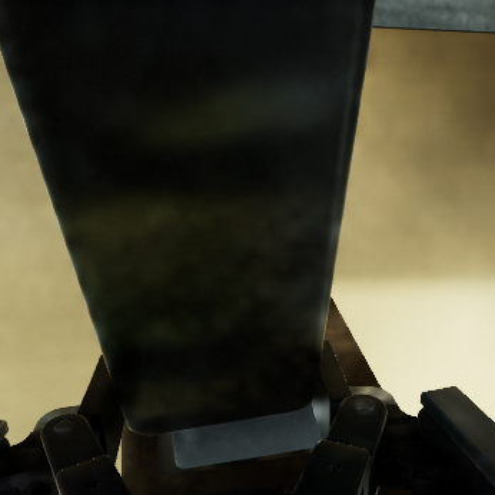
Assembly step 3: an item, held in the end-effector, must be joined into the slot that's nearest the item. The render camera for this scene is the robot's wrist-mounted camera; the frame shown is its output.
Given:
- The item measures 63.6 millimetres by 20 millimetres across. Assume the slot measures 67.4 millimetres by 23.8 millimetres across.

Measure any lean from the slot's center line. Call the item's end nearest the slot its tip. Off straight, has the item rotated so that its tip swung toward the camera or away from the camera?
Away from the camera
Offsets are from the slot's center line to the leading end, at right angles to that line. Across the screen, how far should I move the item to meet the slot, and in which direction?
17 mm to the right
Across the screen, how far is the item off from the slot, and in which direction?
17 mm to the left
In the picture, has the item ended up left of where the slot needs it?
Yes
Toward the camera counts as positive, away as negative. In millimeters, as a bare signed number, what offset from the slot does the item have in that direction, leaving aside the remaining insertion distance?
-7
